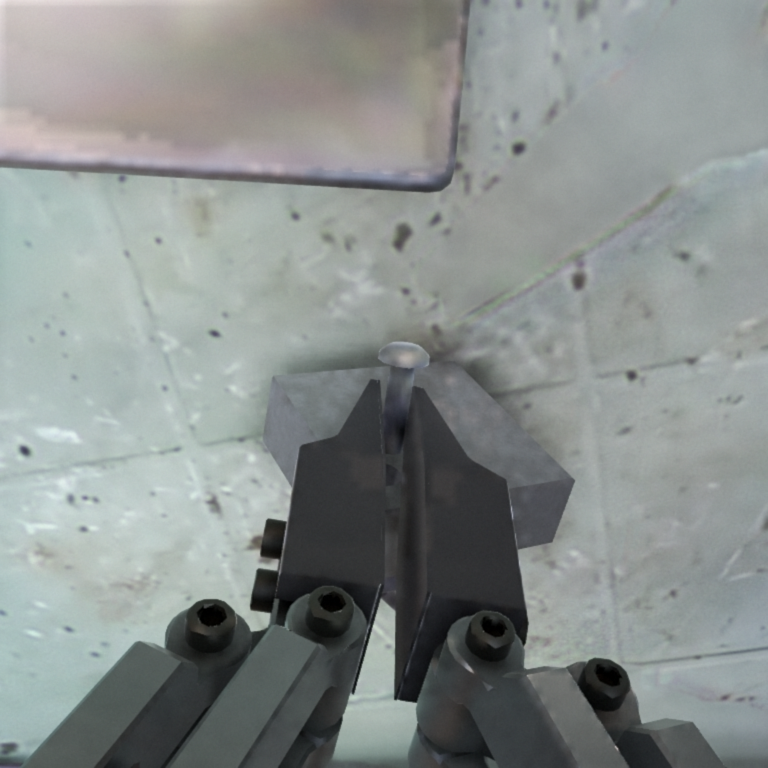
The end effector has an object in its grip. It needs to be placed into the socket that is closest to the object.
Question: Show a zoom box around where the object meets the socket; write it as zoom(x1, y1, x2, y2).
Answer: zoom(280, 330, 480, 530)
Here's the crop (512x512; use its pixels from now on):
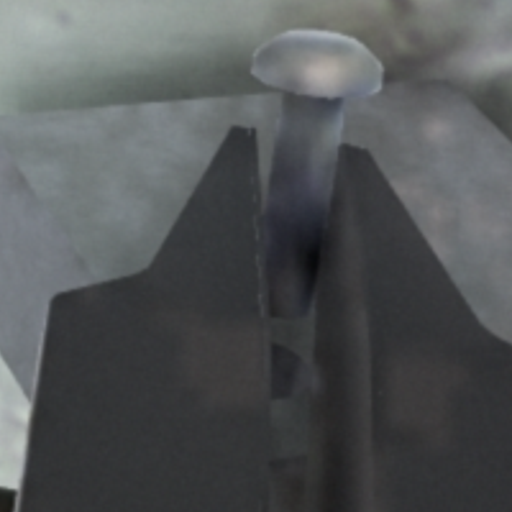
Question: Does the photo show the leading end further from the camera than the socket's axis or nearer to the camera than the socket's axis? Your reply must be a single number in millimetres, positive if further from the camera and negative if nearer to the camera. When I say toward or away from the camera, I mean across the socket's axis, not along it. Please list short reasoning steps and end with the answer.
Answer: Leading end at [282, 306], socket at [262, 369]
Gap along the axis ≈ 2.2 mm
Pushed straight in, it lands at [276, 330]
Its miss has a component of 41.3 px further from the camera
Scale that way ≈ 7.98 px/mm
Offset = 41.3 / 7.98 = 5.2 mm
Answer: 5.2
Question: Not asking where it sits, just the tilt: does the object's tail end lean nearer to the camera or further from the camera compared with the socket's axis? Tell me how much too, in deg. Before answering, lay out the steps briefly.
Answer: Leading end at [282, 306]
20 mm back along its center line: [322, 44]
If it were straight, that would be at [340, 65]
The difference has a component of 20.3 px further from the camera
At about 6.67 px/mm, that's 20.3 / 6.67 = 3.0 mm
Its tail end leans asin(3.0 / 20) = 9° that way, so its leading end points nearer to the camera
Answer: further, 9°
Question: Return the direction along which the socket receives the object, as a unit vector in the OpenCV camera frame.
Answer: [-0.19, 0.85, 0.49]
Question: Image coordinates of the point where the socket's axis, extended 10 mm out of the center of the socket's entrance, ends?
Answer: [290, 252]
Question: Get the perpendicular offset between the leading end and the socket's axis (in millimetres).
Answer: 5.2 mm
